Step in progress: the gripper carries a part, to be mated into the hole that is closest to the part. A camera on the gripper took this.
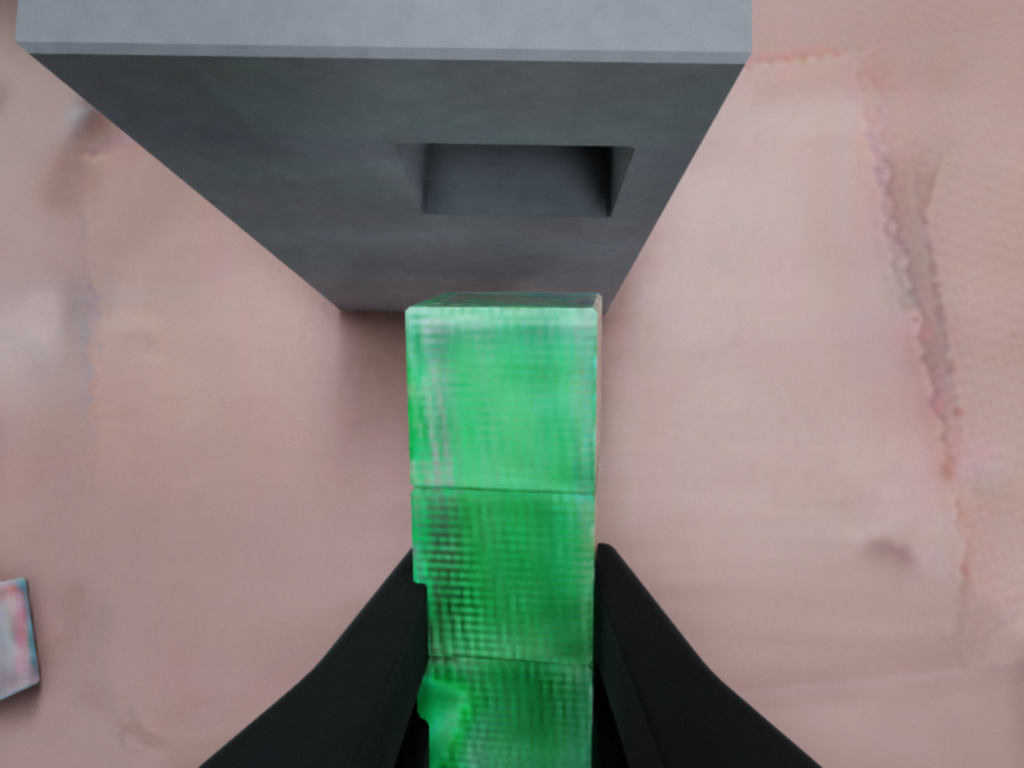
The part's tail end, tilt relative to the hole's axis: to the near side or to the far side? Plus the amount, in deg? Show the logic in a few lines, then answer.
If it were straight, the part would be seen about 79° from end-on
It's seen about 95° from end-on
Its tail end leans 95 - 79 = 16° to the far side, so its leading end points to the near side
Answer: 16° to the far side
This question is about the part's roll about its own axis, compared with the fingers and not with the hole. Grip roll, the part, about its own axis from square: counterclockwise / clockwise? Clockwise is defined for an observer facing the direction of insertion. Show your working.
Across its leading end, its midline runs from [426, 298] to [599, 299]
Square in the fingers, that would run from [424, 299] to [599, 298]
So it's rolled about 7° counterclockwise
Answer: counterclockwise
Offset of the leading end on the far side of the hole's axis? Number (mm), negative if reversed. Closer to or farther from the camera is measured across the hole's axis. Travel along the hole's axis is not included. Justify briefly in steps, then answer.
Leading end at [511, 299], hole at [515, 184]
Gap along the axis ≈ 10.0 mm
Pushed straight in, it lands at [513, 214]
Its miss has a component of 29.5 px to the far side
Scale that way ≈ 2.87 px/mm
Offset = 29.5 / 2.87 = 10.3 mm
Answer: 10.3
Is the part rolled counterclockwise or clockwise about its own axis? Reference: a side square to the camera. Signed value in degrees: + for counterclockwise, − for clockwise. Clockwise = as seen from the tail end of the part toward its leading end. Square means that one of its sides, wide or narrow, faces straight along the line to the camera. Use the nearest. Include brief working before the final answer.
Across its leading end, its midline runs from [426, 298] to [599, 299]
Square to the camera, that would run from [424, 299] to [599, 298]
So it's rolled about 8° counterclockwise
Answer: 8
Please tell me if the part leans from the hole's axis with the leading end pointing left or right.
left
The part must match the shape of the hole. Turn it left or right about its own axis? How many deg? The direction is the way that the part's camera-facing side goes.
7° right
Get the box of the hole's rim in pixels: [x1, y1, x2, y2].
[393, 142, 635, 217]
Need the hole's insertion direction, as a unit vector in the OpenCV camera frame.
[0.02, -1.00, 0.09]
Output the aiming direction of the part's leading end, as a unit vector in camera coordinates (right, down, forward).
[-0.01, -0.98, -0.19]
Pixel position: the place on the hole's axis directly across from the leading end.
[513, 279]
